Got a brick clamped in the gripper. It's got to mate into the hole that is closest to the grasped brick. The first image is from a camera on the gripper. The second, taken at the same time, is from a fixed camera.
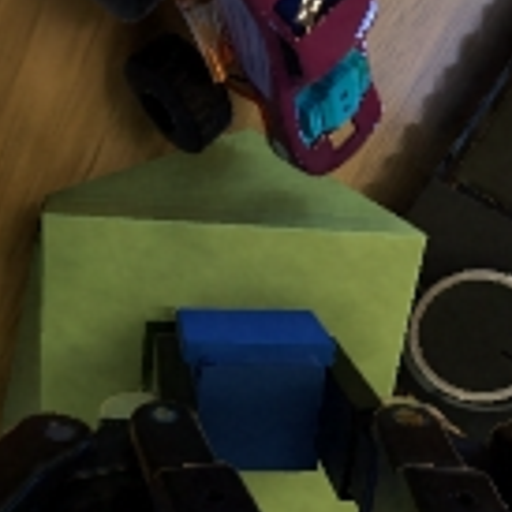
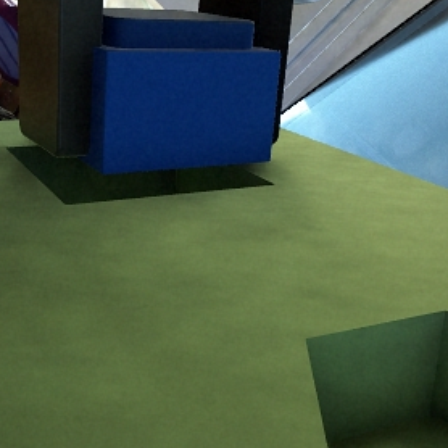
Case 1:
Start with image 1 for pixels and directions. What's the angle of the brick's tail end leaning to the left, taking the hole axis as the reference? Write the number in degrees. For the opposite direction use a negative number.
-1
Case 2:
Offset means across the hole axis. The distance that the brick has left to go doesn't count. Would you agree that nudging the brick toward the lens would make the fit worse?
Yes
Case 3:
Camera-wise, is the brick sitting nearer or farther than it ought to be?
nearer
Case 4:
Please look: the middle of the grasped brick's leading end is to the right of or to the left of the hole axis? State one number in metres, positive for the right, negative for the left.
0.008
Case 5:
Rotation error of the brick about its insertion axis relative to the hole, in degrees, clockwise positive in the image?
-2
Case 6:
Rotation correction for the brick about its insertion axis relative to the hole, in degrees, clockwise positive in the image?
+2
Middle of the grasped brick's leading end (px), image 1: [239, 370]
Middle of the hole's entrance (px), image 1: [211, 390]
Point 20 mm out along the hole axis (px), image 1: [221, 431]
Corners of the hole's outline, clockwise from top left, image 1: [145, 320], [292, 328], [272, 454], [135, 447]
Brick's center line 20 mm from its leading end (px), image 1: [254, 410]
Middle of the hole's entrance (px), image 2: [131, 165]
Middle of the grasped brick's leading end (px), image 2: [148, 145]
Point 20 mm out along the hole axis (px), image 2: [135, 48]
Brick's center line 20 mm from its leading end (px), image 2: [154, 35]
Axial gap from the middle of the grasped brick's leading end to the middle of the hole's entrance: 0.001 m
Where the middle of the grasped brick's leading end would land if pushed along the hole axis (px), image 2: [148, 153]
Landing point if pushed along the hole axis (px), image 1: [238, 367]
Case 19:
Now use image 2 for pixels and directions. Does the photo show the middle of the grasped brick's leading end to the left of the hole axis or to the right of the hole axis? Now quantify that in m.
Right, 0.003 m
